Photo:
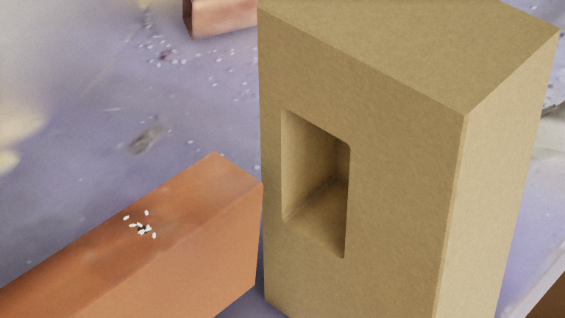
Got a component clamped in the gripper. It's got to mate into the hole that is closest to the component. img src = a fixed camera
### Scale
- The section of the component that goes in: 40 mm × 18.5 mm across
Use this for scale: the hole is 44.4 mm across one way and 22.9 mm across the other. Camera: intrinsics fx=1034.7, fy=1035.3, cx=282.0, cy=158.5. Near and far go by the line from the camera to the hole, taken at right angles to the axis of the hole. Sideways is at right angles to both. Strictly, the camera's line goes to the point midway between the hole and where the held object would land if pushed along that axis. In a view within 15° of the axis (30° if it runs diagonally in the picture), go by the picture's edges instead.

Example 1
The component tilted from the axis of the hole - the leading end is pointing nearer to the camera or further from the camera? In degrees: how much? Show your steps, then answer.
Leading end at (234, 220)
30 mm back along its center line: (154, 277)
If it were straight, that would be at (155, 286)
The difference has a component of 3.7 px nearer to the camera
At about 1.52 px/mm, that's 3.7 / 1.52 = 2.4 mm
Its back end leans asin(2.4 / 30) = 5° that way, so its leading end points further from the camera
Answer: further, 5 degrees
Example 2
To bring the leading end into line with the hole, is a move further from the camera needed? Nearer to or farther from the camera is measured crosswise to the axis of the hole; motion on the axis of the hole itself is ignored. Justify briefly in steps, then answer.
Leading end at (234, 220), hole at (313, 185)
Gap along the axis ≈ 15.6 mm
Pushed straight in, it lands at (271, 189)
Its miss has a component of 34.1 px further from the camera
Scale that way ≈ 1.91 px/mm
Offset = 34.1 / 1.91 = 17.9 mm
Answer: no
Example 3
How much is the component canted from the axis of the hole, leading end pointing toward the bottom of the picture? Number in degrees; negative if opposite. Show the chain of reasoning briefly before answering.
Leading end at (234, 220)
30 mm back along its center line: (154, 277)
If it were straight, that would be at (155, 286)
The difference has a component of 7.3 px toward the top of the picture
At about 3.88 px/mm, that's 7.3 / 3.88 = 1.9 mm
Its back end leans asin(1.9 / 30) = 4° that way, so its leading end points toward the bottom of the picture
Answer: 4
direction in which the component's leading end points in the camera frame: [0.66, -0.46, 0.60]
